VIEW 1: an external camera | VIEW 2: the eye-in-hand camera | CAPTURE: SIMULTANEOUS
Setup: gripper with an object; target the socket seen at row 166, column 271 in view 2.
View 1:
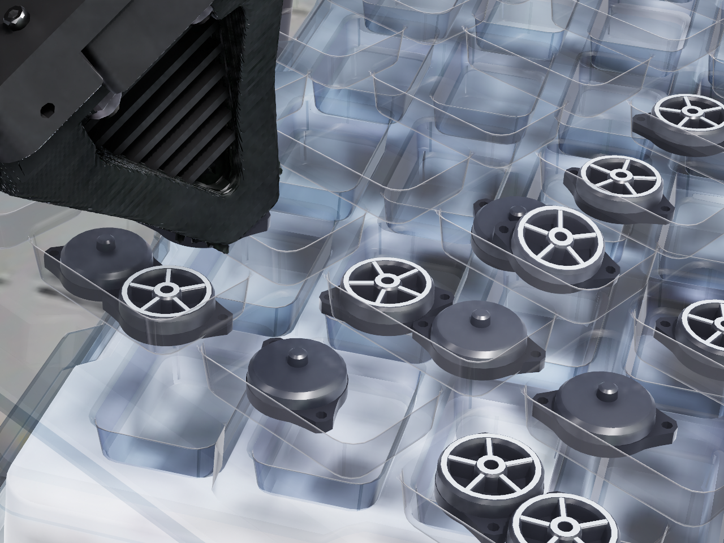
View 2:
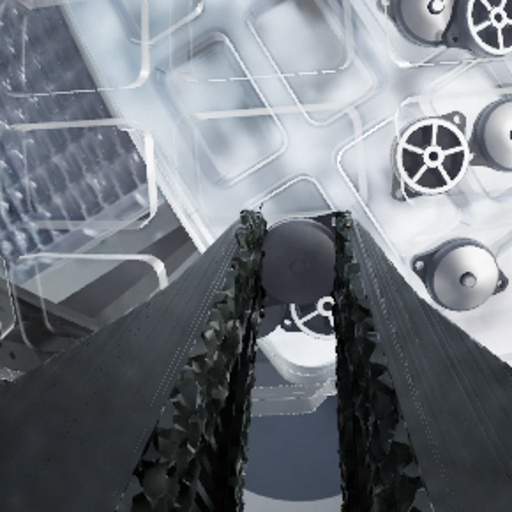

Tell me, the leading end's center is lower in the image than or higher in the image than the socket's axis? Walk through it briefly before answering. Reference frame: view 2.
Leading end at (299, 258), socket at (271, 166)
Gap along the axis ≈ 3.2 mm
Pushed straight in, it lands at (299, 254)
Its miss has a component of 88.6 px toward the bottom of the picture
Scale that way ≈ 4.44 px/mm
Offset = 88.6 / 4.44 = 20.0 mm
=> Lower

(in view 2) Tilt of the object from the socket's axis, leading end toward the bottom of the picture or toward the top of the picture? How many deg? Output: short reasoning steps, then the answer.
Leading end at (299, 258)
10 mm back along its center line: (299, 268)
If it were straight, that would be at (298, 270)
The difference has a component of 1.7 px toward the top of the picture
At about 4.82 px/mm, that's 1.7 / 4.82 = 0.4 mm
Its back end leans asin(0.4 / 10) = 2° that way, so its leading end points toward the bottom of the picture
=> Down, 2°

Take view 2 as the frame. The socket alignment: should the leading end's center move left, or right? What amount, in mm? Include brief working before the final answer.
Leading end at (299, 258), socket at (271, 166)
Gap along the axis ≈ 3.2 mm
Pushed straight in, it lands at (299, 254)
Its miss has a component of 27.8 px right
Scale that way ≈ 4.53 px/mm
Offset = 27.8 / 4.53 = 6.1 mm
=> Left, 6.1 mm
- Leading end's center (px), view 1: (202, 221)
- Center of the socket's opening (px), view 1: (260, 189)
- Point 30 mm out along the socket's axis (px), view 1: (261, 61)
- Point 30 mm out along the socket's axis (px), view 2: (257, 176)
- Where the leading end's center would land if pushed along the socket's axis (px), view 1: (202, 235)
